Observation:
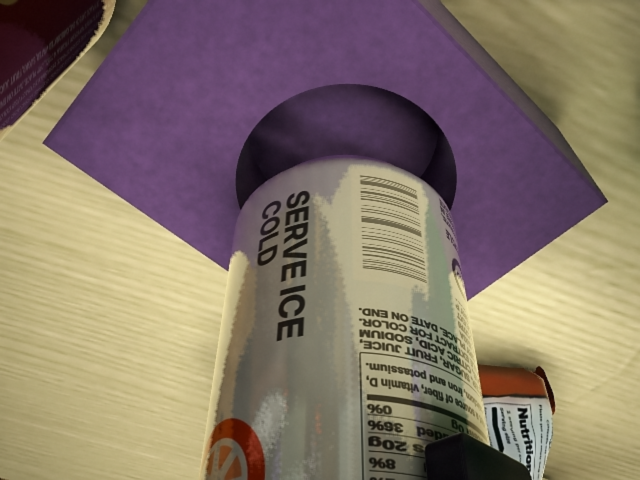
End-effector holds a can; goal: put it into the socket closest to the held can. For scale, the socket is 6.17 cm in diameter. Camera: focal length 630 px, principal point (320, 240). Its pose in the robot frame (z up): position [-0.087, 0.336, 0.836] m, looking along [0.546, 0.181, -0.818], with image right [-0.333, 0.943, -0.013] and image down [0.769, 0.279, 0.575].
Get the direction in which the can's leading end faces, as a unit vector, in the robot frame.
[-0.23, -0.07, -0.97]

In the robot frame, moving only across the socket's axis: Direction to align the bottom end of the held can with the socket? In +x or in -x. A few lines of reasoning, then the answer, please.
Move right ≈ 0.7 mm, along [-0.38, 0.92, 0.00]
Move away from the camera ≈ -3.6 mm, along [0.92, 0.38, 0.00]
x: 0.7 × -0.38 + -3.6 × 0.92 = -3.6 mm
Answer: -x

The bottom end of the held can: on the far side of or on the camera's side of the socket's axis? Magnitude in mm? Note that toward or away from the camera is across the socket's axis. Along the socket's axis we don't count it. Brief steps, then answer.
Leading end at (344, 217), socket at (345, 189)
Gap along the axis ≈ 8.7 mm
Pushed straight in, it lands at (343, 200)
Its miss has a component of 11.1 px away from the camera
Scale that way ≈ 3.04 px/mm
Offset = 11.1 / 3.04 = 3.7 mm
Answer: far side, 3.7 mm

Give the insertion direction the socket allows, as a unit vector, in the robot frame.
[0.00, 0.00, -1.00]

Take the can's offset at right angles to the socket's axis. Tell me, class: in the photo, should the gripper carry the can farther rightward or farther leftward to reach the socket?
It should carry it farther rightward.

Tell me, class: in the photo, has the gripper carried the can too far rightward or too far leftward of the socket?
It has carried it too far leftward.

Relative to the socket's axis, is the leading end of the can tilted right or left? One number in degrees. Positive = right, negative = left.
1

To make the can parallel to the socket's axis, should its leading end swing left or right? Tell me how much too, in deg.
left, 1°

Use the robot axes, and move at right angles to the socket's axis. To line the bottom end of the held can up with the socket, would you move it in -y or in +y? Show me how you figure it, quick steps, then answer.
Move right ≈ 0.7 mm, along [-0.38, 0.92, 0.00]
Move away from the camera ≈ -3.6 mm, along [0.92, 0.38, 0.00]
y: 0.7 × 0.92 + -3.6 × 0.38 = -0.7 mm
Answer: -y

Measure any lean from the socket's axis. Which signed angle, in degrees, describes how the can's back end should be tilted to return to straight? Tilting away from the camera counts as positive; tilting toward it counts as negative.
-14°

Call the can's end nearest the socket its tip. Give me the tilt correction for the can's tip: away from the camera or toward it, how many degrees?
Away from the camera, 14°

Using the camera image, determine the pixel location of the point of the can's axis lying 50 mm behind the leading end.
(345, 383)

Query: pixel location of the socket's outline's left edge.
(236, 193)

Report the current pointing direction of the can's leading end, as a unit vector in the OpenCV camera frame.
[0.02, -0.76, 0.65]
